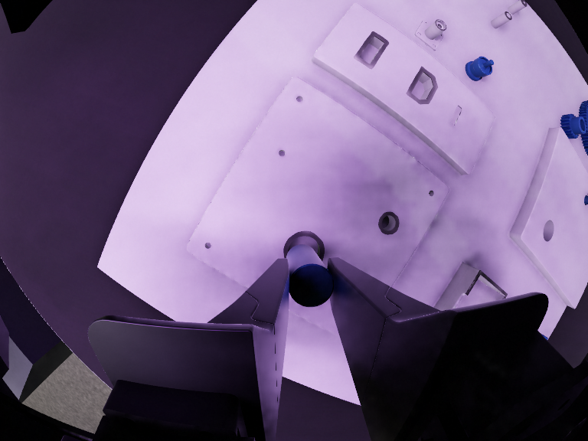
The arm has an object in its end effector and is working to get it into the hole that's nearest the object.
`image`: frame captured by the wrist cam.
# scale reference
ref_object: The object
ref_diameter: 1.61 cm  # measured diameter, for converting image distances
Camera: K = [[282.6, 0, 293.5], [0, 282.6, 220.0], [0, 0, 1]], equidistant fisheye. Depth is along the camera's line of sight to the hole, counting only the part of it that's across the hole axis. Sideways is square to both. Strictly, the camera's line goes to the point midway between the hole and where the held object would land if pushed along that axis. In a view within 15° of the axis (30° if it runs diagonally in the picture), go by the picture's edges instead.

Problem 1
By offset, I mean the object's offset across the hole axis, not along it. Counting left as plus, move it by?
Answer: -2.7 mm
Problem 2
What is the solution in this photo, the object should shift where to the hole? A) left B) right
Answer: B
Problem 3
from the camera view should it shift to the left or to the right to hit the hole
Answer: to the right
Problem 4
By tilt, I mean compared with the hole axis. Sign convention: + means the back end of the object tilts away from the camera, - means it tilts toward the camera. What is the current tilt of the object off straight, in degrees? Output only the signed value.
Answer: -5
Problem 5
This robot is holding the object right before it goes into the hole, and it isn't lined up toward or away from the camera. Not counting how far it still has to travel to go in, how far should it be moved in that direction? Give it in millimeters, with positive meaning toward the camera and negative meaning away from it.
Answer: +2.4 mm
